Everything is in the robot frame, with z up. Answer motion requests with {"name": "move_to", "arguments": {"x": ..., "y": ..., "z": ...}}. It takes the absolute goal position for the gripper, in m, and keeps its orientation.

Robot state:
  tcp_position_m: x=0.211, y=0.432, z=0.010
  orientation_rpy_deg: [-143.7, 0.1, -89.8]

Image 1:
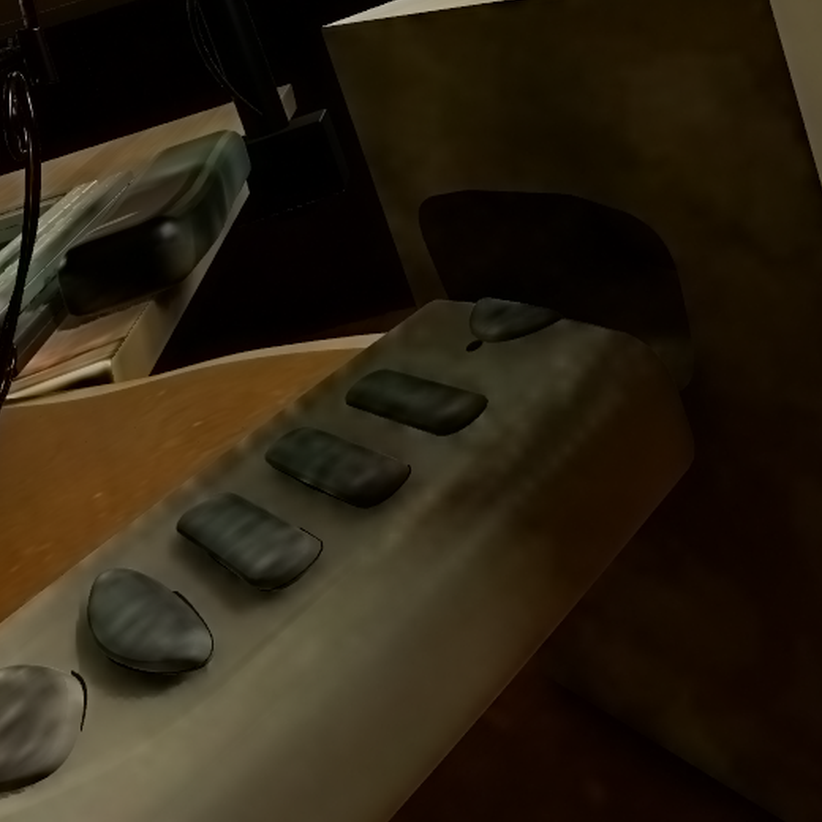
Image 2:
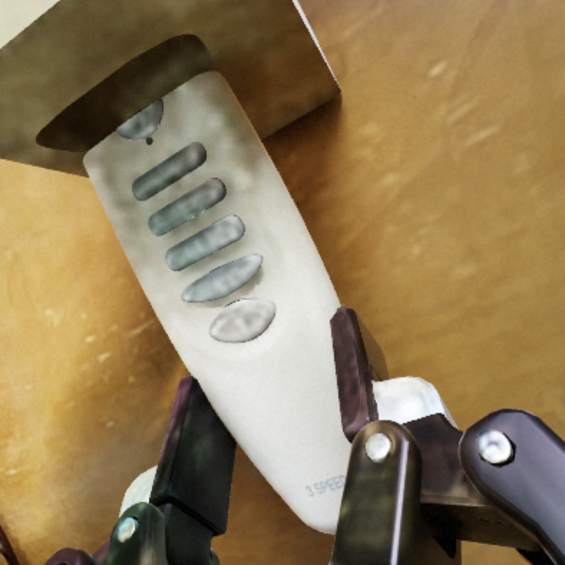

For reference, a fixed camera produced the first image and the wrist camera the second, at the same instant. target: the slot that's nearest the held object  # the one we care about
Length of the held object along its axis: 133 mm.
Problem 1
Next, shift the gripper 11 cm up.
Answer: {"name": "move_to", "arguments": {"x": 0.211, "y": 0.432, "z": 0.120}}
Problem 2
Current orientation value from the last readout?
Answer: [-143.7, 0.1, -89.8]
